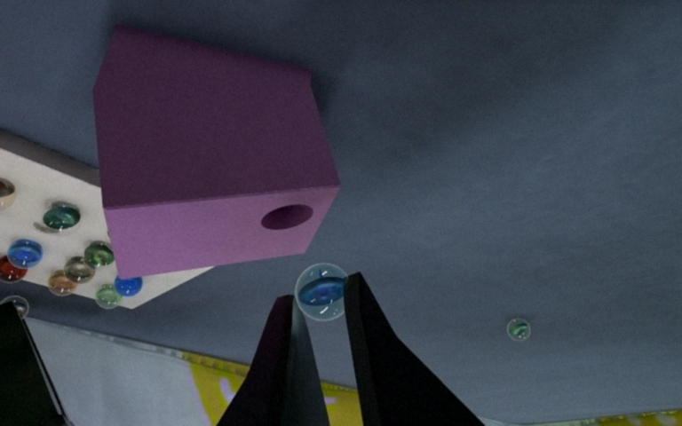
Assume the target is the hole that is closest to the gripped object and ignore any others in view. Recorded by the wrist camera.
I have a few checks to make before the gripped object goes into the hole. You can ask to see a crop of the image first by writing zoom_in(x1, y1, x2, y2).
zoom_in(220, 160, 410, 350)
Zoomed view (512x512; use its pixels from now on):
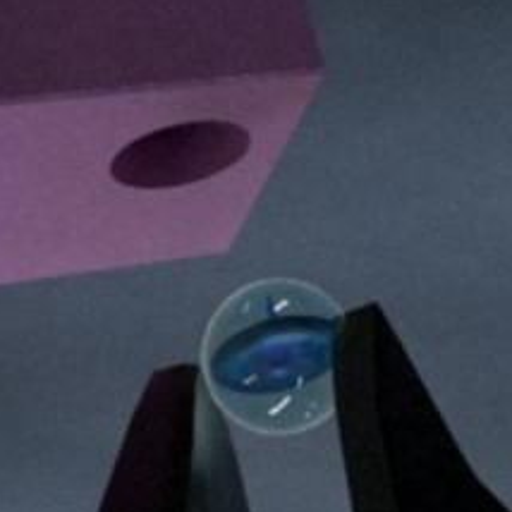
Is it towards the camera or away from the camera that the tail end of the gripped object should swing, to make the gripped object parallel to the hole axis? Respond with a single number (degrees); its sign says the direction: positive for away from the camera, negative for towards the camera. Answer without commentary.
+16
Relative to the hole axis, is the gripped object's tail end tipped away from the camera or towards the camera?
Towards
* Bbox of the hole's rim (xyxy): [109, 120, 250, 188]
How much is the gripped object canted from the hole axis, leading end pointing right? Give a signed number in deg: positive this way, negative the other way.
+1
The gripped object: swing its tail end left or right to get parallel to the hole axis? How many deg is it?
1 degree right
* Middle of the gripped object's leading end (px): (263, 294)
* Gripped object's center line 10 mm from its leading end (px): (286, 384)
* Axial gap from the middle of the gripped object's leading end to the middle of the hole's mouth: 17.4 mm
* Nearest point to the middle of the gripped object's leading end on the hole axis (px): (221, 316)
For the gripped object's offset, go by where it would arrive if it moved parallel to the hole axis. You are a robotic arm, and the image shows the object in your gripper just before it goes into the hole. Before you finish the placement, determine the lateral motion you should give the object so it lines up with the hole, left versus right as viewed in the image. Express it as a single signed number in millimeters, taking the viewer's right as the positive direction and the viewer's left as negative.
-4.4 mm
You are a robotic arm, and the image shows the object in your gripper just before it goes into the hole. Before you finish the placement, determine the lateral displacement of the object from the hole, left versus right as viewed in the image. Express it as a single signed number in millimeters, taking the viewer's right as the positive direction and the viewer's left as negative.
+4.4 mm
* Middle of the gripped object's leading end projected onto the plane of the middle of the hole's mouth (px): (220, 132)
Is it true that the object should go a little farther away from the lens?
Yes
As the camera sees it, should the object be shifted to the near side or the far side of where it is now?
the far side
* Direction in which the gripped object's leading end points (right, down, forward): [-0.24, -0.74, 0.63]
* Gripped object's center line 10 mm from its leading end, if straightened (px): (290, 395)
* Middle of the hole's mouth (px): (181, 156)
